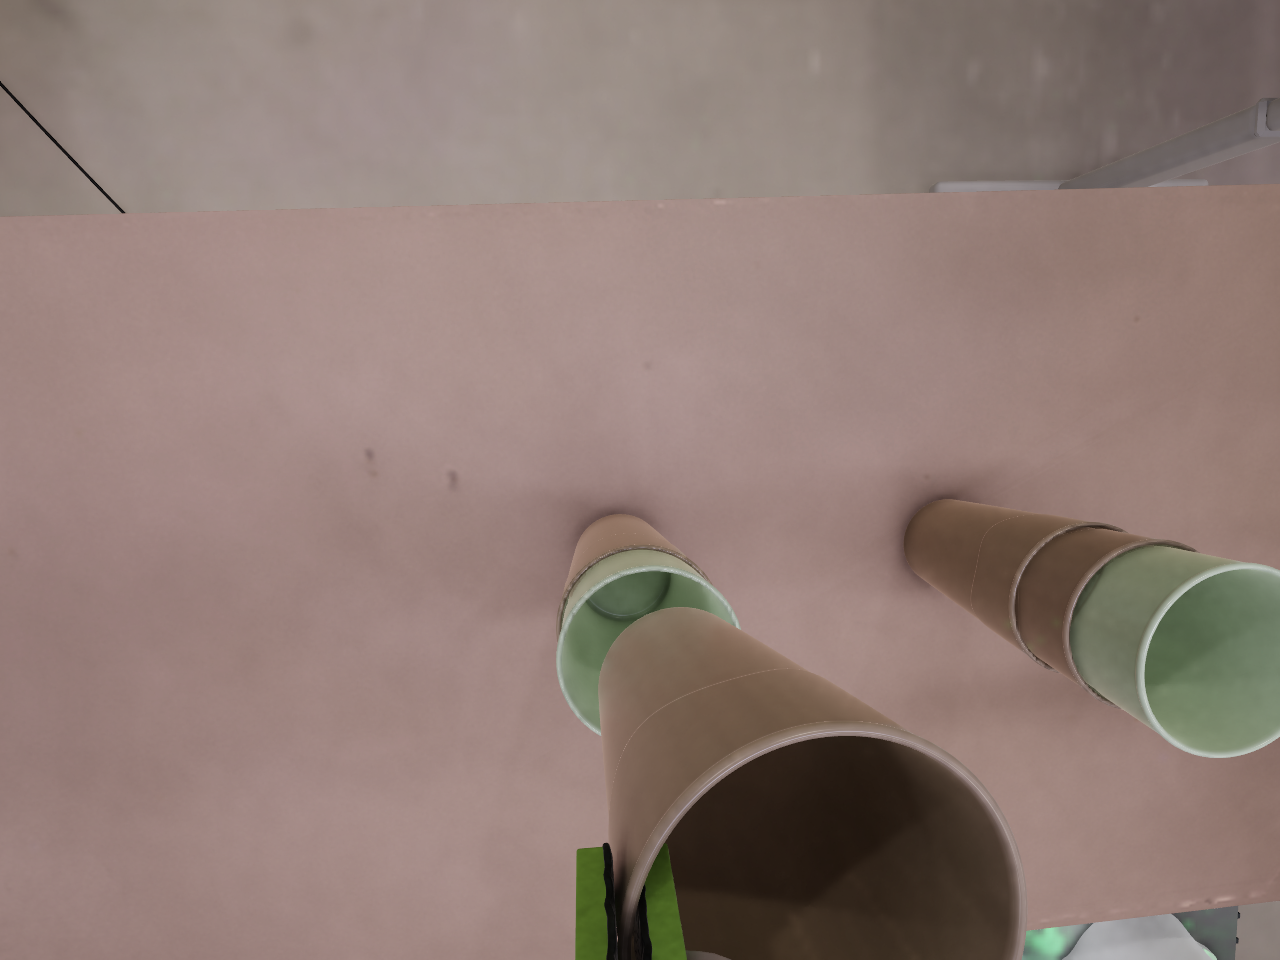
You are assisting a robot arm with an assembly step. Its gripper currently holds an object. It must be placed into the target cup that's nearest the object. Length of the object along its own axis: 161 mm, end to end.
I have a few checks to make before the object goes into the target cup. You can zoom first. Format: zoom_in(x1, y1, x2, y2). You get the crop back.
zoom_in(350, 270, 1040, 960)
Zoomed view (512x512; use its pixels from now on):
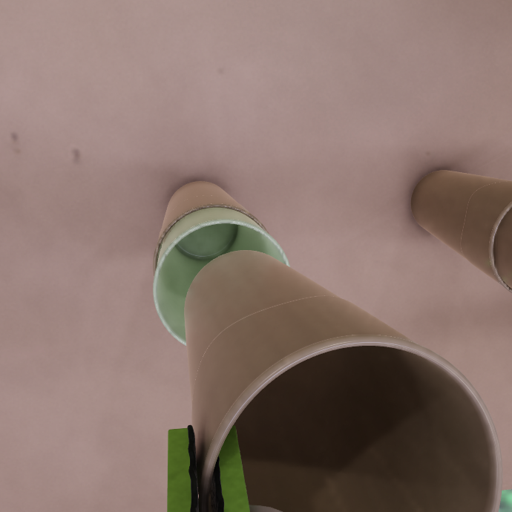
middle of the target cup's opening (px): [224, 288]
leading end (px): [242, 307]
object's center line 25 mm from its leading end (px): [252, 323]
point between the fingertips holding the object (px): [202, 459]
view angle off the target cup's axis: 21.9°
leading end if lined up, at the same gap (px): [231, 312]
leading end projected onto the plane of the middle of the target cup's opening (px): [233, 283]
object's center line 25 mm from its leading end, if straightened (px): [249, 326]
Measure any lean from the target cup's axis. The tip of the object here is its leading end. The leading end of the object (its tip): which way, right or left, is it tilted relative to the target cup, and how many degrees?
Left, 4.5°
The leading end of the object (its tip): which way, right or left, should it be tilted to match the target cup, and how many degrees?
Right, 4.5°
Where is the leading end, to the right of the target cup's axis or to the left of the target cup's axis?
right
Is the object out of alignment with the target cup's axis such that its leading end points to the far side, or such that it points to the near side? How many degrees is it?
3.1° to the far side
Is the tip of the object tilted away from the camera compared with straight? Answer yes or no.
yes
